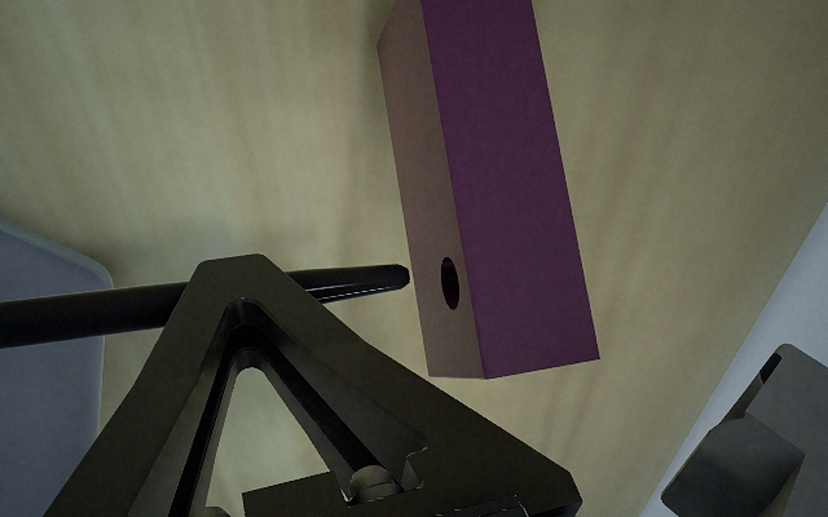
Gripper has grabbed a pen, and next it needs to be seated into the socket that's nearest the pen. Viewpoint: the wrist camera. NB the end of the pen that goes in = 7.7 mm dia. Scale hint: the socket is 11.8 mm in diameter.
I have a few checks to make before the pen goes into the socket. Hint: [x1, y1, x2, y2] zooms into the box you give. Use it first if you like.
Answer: [240, 150, 470, 380]
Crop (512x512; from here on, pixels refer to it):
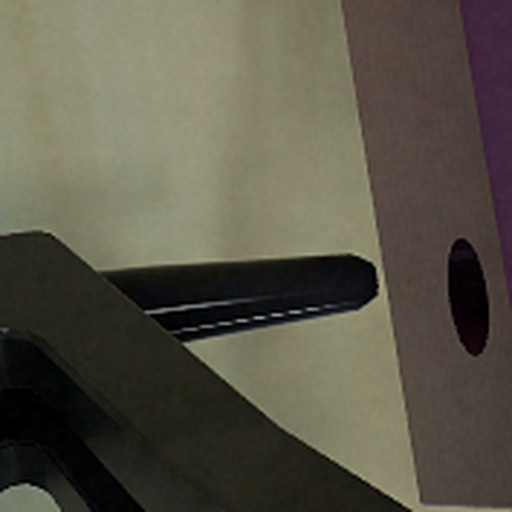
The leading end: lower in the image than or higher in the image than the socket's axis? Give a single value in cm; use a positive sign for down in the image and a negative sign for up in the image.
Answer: -0.29
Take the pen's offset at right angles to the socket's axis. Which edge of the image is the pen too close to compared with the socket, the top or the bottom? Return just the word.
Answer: top
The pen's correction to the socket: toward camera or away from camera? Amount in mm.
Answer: Toward camera, 4.0 mm.
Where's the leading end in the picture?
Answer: [373, 279]
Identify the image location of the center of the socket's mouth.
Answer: [467, 297]
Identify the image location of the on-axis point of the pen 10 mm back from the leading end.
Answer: [275, 291]
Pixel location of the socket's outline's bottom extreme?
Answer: [475, 357]
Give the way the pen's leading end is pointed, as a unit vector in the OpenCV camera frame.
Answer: [0.96, -0.11, 0.27]
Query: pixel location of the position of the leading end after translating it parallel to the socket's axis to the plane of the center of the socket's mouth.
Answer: [451, 269]
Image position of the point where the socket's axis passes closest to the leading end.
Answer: [388, 307]
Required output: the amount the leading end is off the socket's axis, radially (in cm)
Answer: 0.49
